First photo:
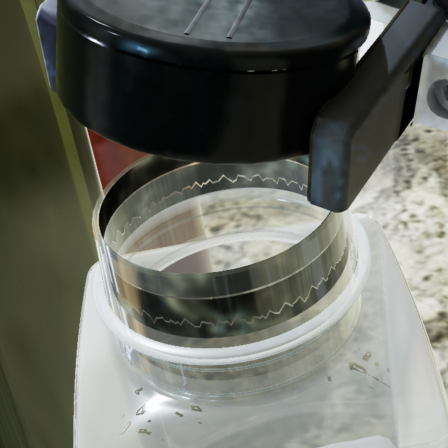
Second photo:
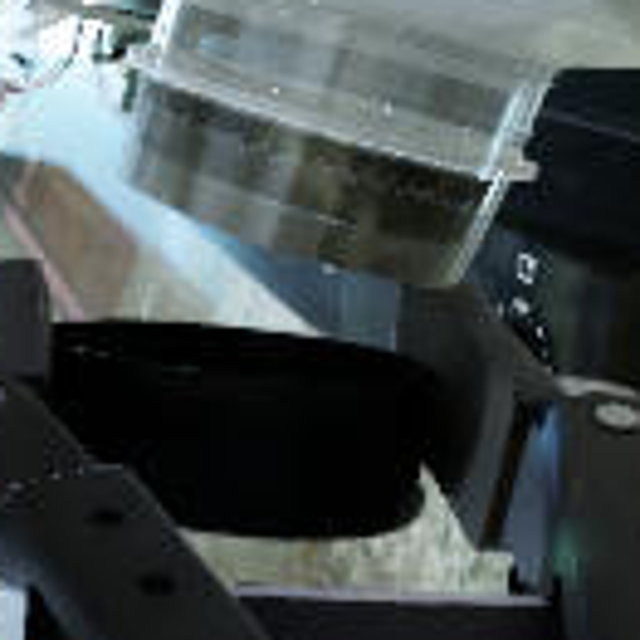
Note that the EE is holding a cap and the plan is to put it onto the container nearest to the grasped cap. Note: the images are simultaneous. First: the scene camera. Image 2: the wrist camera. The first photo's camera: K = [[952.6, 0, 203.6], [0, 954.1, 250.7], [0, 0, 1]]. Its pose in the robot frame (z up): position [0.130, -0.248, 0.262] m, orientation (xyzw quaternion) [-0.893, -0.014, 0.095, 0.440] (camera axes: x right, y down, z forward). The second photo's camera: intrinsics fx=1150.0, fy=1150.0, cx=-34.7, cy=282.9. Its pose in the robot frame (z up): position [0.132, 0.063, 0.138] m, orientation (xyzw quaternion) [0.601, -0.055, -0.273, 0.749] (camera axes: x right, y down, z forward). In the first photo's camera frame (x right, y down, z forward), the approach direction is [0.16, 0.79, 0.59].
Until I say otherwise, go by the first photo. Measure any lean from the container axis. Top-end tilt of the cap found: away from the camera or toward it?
The top end is tilted 2° away from the camera.

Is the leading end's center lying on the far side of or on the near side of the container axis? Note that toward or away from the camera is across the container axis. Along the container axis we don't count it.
Far side

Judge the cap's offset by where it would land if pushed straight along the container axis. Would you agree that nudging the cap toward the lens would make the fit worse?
No

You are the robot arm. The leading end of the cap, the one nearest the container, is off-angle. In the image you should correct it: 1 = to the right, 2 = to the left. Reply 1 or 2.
1

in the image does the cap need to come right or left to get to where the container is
left

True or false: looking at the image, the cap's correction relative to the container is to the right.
False
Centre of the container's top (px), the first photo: [216, 195]
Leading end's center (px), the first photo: [205, 94]
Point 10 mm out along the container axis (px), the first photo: [208, 150]
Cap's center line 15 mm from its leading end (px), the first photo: [213, 16]
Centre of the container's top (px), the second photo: [283, 223]
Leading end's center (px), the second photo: [228, 345]
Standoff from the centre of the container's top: 17.4 mm
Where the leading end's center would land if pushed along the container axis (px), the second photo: [268, 227]
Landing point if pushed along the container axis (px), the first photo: [219, 172]

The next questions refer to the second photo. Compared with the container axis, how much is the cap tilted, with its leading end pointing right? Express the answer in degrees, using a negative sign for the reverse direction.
-13

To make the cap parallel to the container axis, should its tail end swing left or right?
Left
